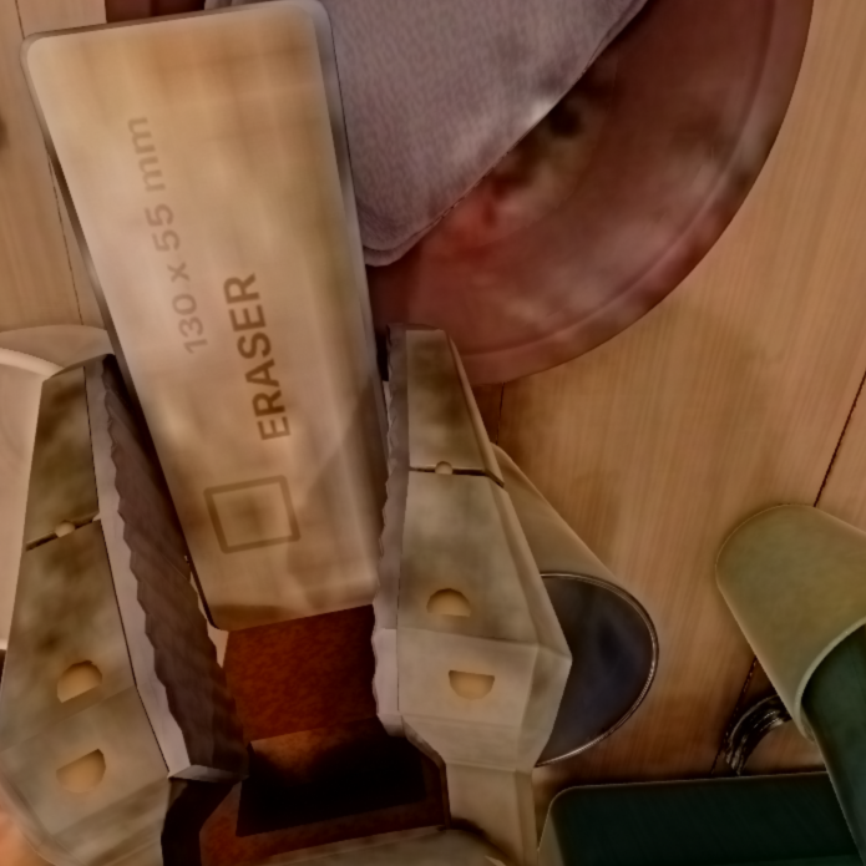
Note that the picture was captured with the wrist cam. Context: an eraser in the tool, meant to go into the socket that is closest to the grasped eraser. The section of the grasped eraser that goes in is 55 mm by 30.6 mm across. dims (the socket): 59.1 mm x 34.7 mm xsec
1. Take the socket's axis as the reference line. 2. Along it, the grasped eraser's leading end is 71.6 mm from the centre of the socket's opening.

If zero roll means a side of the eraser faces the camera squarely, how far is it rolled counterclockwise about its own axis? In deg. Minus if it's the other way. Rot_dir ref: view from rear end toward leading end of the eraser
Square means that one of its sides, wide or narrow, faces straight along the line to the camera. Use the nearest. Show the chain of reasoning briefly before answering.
Across its leading end, its midline runs from (223, 601) to (408, 566)
Square to the camera, that would run from (222, 608) to (406, 560)
So it's rolled about 7° clockwise
Final answer: -7
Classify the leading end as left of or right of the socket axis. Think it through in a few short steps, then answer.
Leading end at (316, 583), socket at (330, 768)
Gap along the axis ≈ 71.6 mm
Pushed straight in, it lands at (362, 750)
Its miss has a component of 35.4 px right
Scale that way ≈ 3.09 px/mm
Offset = 35.4 / 3.09 = 11.5 mm
Final answer: Right
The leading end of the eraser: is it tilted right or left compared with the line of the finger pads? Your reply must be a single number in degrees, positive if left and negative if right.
-1
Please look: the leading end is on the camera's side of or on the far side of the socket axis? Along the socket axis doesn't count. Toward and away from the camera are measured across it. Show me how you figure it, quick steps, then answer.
Leading end at (316, 583), socket at (330, 768)
Gap along the axis ≈ 71.6 mm
Pushed straight in, it lands at (362, 750)
Its miss has a component of 5.8 px away from the camera
Scale that way ≈ 2.53 px/mm
Offset = 5.8 / 2.53 = 2.3 mm
Final answer: Far side
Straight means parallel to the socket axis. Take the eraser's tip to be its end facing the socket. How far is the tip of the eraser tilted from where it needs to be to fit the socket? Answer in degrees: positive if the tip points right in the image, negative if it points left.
-2°
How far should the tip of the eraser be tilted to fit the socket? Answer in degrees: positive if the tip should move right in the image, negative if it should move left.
+2°
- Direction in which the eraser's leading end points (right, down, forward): [0.14, 0.91, 0.40]
